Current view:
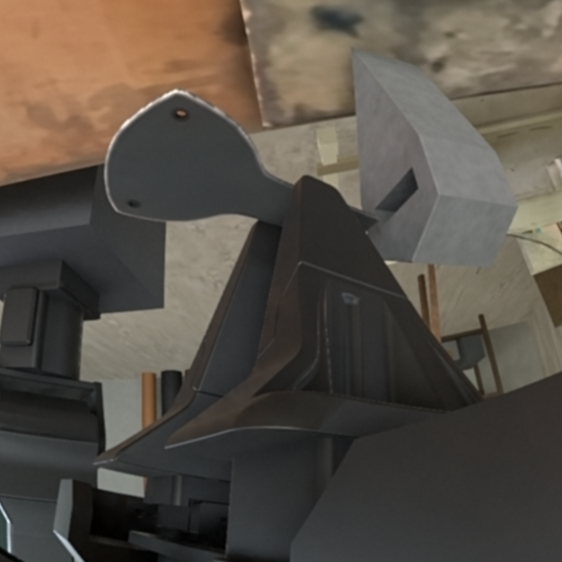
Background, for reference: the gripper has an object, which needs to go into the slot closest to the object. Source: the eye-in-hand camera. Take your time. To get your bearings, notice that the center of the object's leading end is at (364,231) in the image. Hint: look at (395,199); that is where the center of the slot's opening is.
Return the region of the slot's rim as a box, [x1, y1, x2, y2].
[374, 166, 418, 230]

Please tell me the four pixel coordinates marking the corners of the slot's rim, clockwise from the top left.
(412,166), (418,188), (378,230), (374,209)

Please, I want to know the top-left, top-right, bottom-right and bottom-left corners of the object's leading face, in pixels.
(350,241), (379,216), (380,220), (350,244)

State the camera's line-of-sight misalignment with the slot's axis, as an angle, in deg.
57

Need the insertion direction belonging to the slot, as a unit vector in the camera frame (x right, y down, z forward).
[0.92, 0.14, 0.36]

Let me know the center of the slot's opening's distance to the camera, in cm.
13.8 cm

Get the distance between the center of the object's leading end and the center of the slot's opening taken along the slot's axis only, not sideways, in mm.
5.0

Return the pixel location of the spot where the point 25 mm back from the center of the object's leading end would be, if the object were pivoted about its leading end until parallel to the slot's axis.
(283,222)

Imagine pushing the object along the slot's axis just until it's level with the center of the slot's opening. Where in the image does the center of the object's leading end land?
(379,232)

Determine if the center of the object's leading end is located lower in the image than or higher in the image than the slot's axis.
lower

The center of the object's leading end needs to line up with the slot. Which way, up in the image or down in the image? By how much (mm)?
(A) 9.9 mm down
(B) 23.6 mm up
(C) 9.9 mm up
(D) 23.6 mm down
C

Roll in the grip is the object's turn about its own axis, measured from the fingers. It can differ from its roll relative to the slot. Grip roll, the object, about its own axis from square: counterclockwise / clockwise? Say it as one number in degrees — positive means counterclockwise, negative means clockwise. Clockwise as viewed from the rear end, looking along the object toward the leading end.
0

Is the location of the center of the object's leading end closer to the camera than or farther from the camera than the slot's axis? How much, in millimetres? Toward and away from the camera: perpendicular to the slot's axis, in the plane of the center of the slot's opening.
6.1 mm farther

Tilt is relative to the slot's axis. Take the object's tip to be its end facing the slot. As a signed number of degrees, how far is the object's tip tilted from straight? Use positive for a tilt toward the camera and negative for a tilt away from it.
-4°

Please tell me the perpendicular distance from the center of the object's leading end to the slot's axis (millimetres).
11.6
